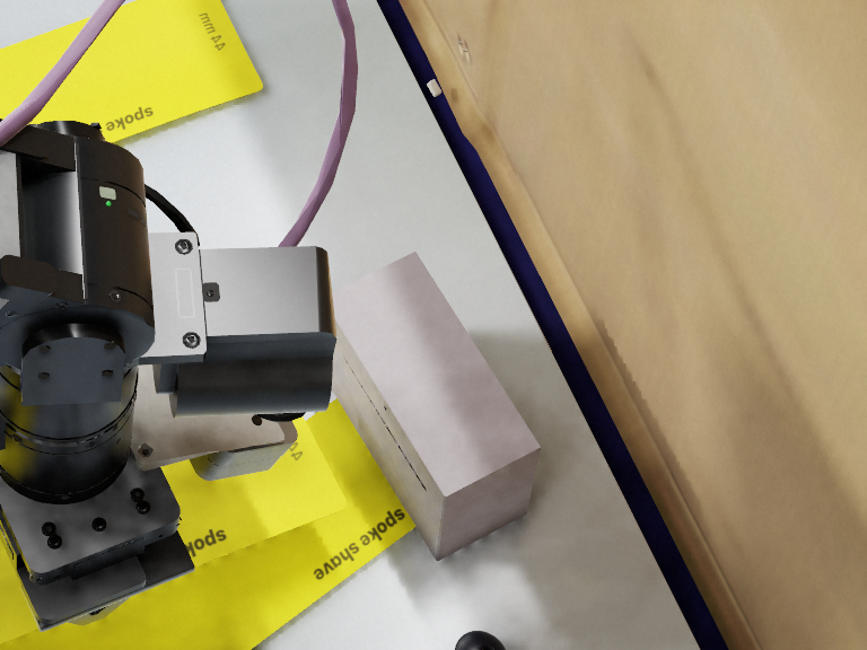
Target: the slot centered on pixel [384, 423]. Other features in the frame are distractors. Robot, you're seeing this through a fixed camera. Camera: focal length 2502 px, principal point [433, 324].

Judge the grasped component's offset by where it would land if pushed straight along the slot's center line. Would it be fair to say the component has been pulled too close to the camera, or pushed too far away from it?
pushed
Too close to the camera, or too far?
Too far.
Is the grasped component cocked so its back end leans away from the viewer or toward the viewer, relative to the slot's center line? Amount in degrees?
Toward, 5 deg
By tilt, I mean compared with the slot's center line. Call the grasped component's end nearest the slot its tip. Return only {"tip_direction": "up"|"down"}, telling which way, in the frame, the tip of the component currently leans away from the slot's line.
{"tip_direction": "down"}
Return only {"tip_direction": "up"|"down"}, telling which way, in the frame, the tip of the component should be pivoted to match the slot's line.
{"tip_direction": "up"}
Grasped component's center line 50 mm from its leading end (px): [214, 476]
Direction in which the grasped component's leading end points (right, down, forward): [0.88, -0.33, 0.34]
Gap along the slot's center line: 2.9 cm
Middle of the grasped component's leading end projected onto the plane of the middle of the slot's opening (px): [369, 409]
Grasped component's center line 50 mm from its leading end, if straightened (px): [216, 487]
